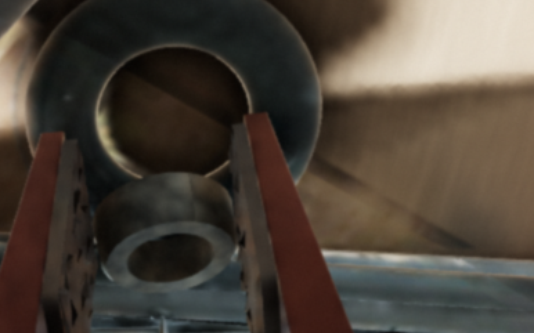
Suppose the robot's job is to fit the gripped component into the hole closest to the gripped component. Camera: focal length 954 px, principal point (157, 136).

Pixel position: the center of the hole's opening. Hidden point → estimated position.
(174, 128)
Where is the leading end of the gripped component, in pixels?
(162, 215)
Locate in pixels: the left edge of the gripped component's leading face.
(92, 227)
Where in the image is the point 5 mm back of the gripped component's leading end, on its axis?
(167, 241)
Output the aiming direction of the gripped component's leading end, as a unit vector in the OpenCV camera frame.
[-0.15, -0.76, 0.63]
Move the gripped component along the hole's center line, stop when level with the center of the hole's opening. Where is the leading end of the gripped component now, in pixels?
(159, 177)
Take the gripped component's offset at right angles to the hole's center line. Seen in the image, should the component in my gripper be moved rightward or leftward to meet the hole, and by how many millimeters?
Rightward, 3.4 mm
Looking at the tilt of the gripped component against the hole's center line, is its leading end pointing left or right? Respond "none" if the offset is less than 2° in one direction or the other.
left
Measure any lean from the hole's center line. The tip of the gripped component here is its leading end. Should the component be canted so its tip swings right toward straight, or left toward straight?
Right
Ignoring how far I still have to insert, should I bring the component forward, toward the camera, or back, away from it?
I should bring it forward.
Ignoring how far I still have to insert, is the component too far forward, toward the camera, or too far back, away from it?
It's too far back.
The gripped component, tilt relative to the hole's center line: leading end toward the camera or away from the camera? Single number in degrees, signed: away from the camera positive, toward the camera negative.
-26
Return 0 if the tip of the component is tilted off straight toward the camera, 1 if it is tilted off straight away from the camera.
0
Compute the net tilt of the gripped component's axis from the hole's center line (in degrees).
26°
